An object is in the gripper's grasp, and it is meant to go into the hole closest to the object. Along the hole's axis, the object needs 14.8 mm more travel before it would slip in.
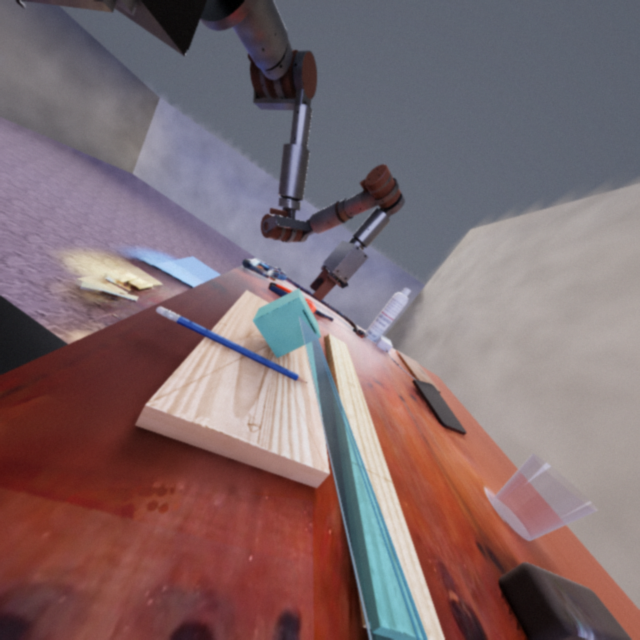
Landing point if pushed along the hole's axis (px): (307, 321)
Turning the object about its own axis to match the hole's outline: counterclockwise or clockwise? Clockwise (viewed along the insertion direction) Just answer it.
Clockwise
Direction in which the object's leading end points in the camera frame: [-0.16, -0.34, 0.93]
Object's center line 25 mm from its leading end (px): (310, 335)
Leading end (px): (308, 326)
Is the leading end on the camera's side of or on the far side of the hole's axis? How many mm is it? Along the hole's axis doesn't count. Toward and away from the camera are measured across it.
0.3 mm to the camera's side
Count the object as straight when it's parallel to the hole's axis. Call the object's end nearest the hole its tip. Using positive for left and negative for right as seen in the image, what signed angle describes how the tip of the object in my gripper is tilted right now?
4°
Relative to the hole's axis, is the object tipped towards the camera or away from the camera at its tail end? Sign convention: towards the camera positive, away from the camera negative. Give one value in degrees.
0
